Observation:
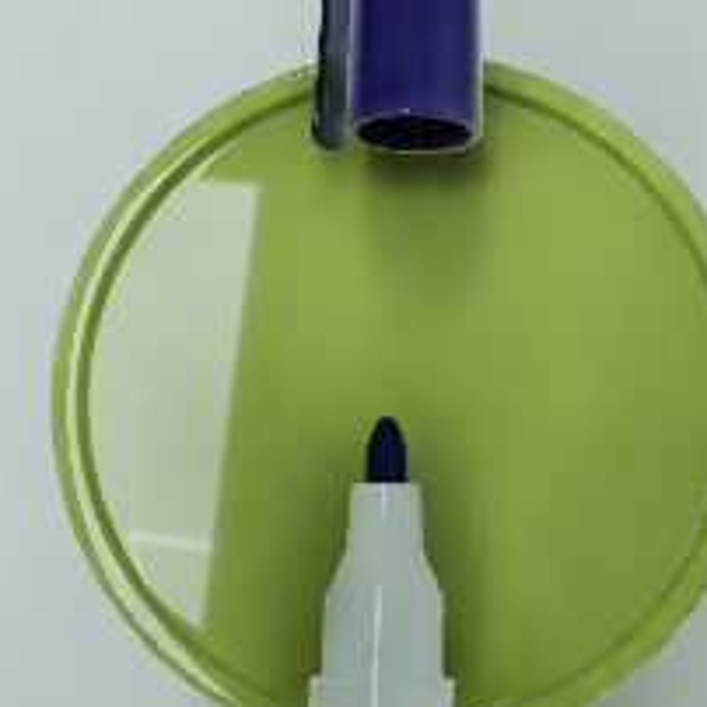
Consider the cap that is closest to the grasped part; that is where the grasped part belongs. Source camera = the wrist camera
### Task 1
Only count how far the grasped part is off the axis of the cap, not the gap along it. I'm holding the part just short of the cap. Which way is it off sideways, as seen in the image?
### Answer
Left.
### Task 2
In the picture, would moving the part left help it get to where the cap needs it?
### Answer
No
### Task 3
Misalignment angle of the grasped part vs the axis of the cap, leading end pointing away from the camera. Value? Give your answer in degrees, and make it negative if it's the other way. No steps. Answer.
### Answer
1
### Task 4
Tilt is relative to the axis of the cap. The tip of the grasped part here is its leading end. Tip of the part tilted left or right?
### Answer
Left
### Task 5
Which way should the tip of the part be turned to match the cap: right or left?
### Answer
Right
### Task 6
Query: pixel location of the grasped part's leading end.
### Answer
(387, 415)
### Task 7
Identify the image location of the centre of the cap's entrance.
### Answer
(413, 134)
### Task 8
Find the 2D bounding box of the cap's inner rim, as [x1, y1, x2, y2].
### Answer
[355, 115, 471, 151]
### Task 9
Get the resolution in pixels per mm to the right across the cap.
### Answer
8.9
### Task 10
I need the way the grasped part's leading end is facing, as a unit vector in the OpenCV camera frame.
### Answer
[0.03, -0.96, 0.28]
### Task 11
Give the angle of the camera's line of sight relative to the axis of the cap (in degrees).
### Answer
72°
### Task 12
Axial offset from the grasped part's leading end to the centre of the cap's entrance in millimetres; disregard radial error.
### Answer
31.6 mm
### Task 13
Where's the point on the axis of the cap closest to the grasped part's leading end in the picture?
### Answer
(403, 415)
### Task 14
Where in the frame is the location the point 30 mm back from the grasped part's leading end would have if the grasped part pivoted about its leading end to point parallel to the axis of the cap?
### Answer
(372, 693)
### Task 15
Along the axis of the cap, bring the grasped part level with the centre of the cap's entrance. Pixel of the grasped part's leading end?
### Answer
(397, 133)
